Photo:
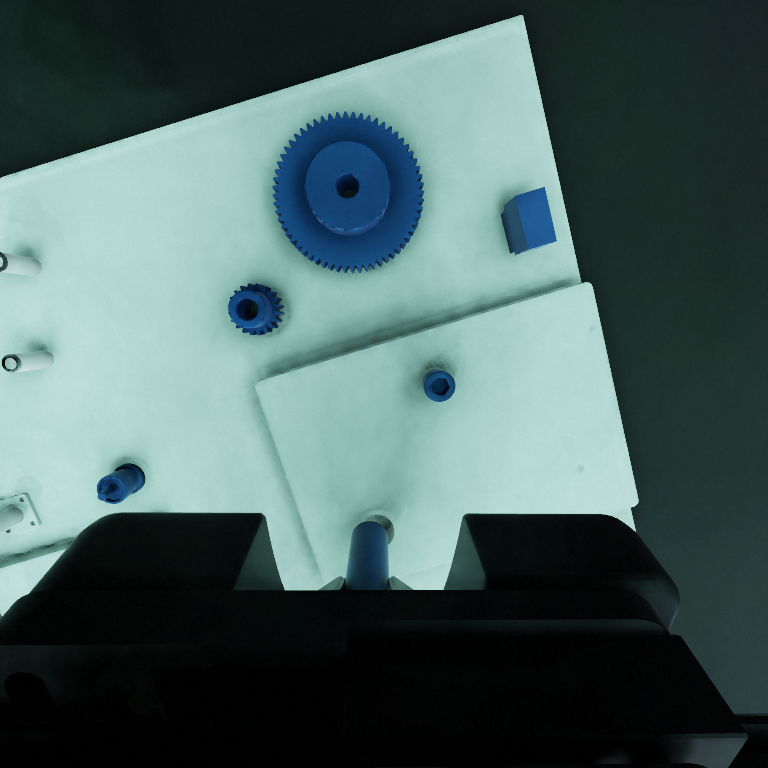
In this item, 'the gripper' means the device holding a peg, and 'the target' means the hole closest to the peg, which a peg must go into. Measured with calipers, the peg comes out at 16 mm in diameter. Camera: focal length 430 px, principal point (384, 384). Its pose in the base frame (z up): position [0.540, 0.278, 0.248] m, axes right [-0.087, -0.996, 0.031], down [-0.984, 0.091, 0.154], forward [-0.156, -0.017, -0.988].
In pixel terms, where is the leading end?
(369, 537)

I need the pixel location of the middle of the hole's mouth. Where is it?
(375, 532)

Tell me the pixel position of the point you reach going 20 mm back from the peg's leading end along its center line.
(368, 563)

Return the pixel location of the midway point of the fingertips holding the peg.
(364, 587)

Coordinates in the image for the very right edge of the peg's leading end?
(388, 537)

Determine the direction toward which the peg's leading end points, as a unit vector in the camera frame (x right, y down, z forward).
[-0.01, -0.15, 0.99]

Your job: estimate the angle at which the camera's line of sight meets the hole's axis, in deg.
28

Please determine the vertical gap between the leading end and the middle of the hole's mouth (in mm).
9.0

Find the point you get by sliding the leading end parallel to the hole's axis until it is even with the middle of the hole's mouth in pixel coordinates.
(369, 527)

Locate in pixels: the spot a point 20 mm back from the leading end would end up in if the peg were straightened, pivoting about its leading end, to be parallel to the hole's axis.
(369, 563)

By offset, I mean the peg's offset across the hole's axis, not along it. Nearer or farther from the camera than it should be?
nearer

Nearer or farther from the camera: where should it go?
farther

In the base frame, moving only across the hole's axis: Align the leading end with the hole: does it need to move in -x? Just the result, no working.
Yes

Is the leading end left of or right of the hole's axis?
Left

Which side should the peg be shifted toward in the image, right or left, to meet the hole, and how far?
Right, 2.8 mm

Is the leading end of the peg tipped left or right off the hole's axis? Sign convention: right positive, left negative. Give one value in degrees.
1

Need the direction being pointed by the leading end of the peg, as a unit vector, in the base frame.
[-0.01, -0.02, -1.00]

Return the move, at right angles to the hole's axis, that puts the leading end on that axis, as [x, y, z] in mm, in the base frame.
[-2.4, -2.6, 0.0]
